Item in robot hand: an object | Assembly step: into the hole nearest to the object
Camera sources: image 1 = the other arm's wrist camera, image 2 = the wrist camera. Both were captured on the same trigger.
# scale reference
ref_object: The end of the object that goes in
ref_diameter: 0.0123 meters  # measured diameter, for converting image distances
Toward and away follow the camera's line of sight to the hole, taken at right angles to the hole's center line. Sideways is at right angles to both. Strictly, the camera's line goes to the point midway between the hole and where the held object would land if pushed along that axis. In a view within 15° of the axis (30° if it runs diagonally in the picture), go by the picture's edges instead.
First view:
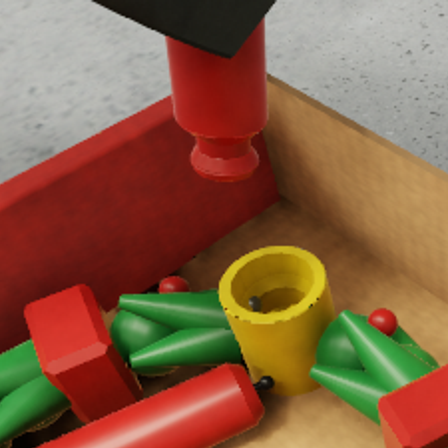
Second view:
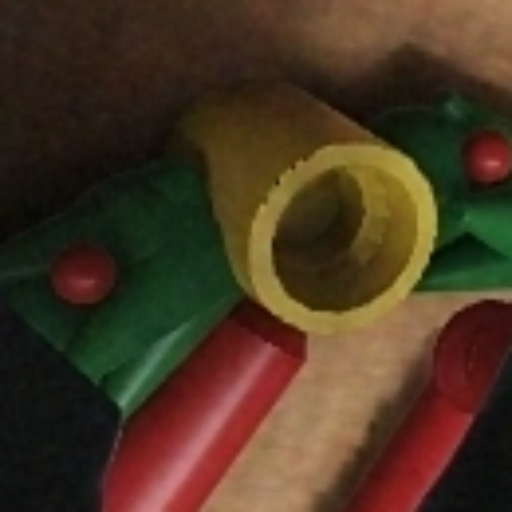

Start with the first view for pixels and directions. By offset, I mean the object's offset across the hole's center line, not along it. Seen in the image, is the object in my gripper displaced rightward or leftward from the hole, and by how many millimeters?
Leftward, 2 mm

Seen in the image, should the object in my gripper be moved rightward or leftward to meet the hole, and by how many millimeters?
Rightward, 2 mm

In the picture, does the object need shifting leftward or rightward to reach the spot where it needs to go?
It needs shifting rightward.

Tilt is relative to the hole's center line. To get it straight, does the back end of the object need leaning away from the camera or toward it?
Toward the camera

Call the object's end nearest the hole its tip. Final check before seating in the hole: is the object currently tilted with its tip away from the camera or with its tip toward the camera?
It is tilted with its tip 6° toward the camera.

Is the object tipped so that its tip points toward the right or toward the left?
Its tip points toward the left.

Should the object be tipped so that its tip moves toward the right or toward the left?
Its tip should move toward the right.
